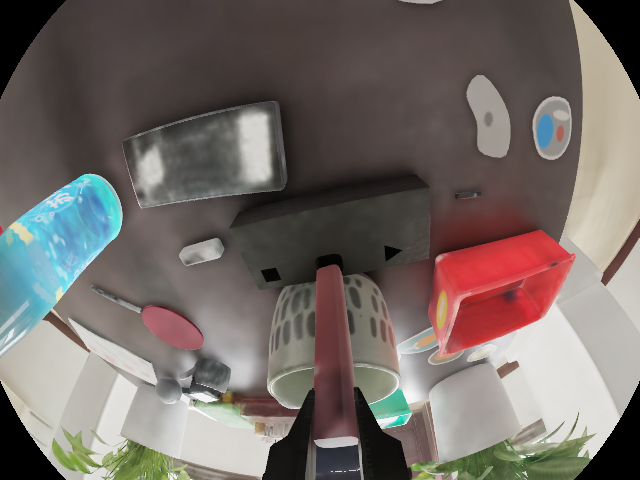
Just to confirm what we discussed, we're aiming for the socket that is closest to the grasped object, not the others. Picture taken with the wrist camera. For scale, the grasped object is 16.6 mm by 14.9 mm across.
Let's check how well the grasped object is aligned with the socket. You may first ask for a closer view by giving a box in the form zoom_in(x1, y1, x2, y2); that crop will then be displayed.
zoom_in(260, 220, 400, 360)
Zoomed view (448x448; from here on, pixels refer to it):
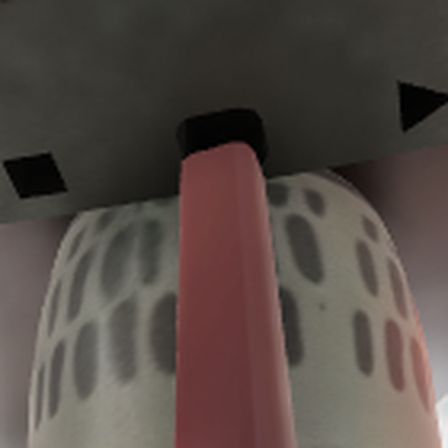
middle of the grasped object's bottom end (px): [222, 175]
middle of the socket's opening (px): [222, 143]
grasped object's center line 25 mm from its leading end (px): [226, 249]
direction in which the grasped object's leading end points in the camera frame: [0.00, -0.45, 0.89]
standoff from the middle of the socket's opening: 2 mm
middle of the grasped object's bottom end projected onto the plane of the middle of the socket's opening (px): [222, 168]
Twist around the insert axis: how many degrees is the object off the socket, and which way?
6°, counterclockwise
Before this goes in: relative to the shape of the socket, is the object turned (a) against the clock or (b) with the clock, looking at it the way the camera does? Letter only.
a
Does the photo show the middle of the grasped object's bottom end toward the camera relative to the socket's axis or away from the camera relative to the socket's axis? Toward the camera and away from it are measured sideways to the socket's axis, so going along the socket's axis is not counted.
away
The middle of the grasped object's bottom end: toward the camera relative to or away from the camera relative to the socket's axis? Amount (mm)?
away, 7 mm
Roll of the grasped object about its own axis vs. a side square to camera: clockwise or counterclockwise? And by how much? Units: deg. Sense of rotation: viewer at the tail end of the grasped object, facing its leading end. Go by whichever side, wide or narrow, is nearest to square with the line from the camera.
counterclockwise, 16 degrees
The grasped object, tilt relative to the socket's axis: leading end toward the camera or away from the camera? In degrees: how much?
away, 6 degrees
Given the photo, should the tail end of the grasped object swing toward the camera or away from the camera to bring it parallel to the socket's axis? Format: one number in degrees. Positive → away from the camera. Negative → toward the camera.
6
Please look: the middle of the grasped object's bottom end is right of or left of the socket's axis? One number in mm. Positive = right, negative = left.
0
